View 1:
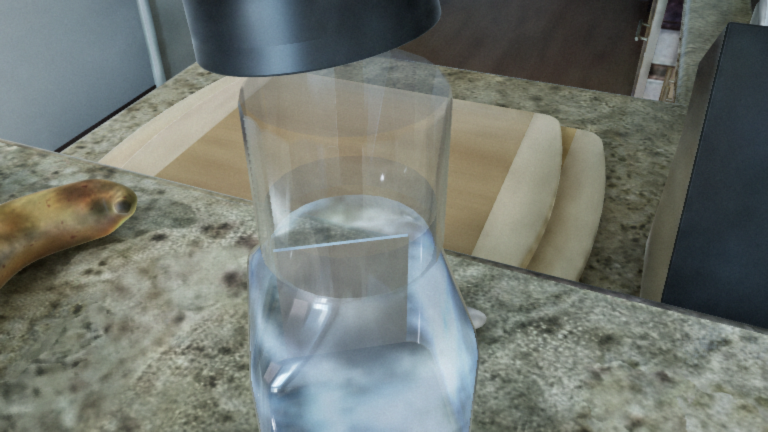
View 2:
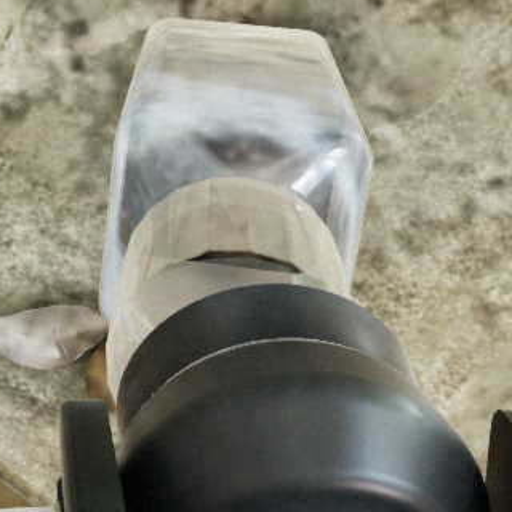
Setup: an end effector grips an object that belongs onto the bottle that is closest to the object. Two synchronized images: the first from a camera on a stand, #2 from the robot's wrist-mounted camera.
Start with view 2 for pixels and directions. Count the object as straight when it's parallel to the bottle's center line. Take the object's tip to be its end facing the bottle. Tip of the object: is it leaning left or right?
Left.

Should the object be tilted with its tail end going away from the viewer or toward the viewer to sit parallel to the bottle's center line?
Toward
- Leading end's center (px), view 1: [318, 32]
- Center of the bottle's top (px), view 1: [345, 84]
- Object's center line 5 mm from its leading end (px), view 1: [313, 6]
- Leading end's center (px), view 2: [263, 407]
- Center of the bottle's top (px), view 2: [232, 371]
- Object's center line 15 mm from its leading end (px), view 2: [278, 469]
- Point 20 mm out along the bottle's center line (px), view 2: [233, 432]
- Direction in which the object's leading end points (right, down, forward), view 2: [0.05, -0.46, 0.89]
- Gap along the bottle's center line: 11.7 mm
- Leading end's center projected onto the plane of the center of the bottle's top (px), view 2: [261, 372]
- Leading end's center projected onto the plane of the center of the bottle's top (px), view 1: [322, 87]

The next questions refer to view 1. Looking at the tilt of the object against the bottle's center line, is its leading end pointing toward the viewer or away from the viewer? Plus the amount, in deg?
6.5 deg toward

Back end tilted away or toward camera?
away
